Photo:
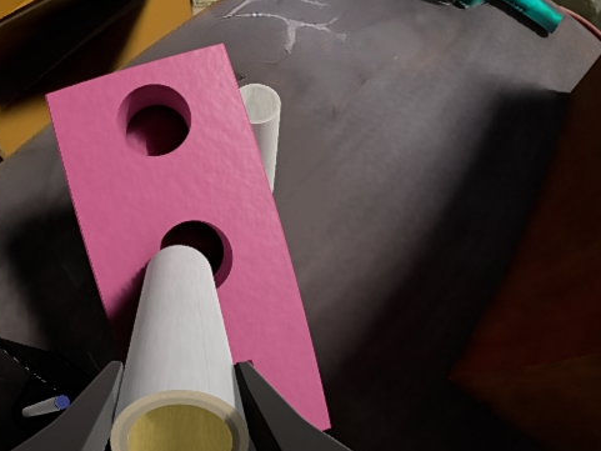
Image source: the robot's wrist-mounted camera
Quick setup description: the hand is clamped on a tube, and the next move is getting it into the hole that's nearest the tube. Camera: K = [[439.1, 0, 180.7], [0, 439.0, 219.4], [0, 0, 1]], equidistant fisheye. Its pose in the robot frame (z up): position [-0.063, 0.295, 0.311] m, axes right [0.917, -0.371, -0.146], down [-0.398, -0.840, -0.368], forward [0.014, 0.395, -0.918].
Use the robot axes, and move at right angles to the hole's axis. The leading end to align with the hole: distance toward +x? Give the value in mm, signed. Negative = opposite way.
9.8
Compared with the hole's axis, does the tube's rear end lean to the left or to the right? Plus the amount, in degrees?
0°
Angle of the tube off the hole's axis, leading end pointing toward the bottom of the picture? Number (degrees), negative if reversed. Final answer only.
-12
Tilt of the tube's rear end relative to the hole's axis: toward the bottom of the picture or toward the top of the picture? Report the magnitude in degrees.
down, 12°
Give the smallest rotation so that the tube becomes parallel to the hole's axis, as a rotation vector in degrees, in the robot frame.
[-10, 5, 2]
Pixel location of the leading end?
(178,277)
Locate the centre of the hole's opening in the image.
(195,258)
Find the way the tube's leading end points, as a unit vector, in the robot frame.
[0.09, 0.56, -0.83]
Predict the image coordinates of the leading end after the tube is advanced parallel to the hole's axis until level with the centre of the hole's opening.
(178,276)
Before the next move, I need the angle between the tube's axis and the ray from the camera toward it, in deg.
19°
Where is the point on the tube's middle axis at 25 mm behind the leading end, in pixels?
(179,298)
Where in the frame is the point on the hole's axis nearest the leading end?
(195,259)
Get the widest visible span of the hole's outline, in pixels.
76 px
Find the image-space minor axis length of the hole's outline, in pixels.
75 px
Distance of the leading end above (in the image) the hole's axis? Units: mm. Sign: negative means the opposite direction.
-8.0
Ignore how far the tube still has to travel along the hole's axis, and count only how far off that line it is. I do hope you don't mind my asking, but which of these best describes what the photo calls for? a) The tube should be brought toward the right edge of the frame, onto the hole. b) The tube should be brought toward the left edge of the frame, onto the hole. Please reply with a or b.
a
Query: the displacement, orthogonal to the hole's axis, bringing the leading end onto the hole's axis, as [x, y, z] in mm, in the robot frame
[9.8, 4.1, 1.8]
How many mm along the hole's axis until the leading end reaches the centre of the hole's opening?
Unclear from nearly end-on: roughly 0 to 7 mm. A side view would settle it.
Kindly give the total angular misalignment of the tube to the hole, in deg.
12°
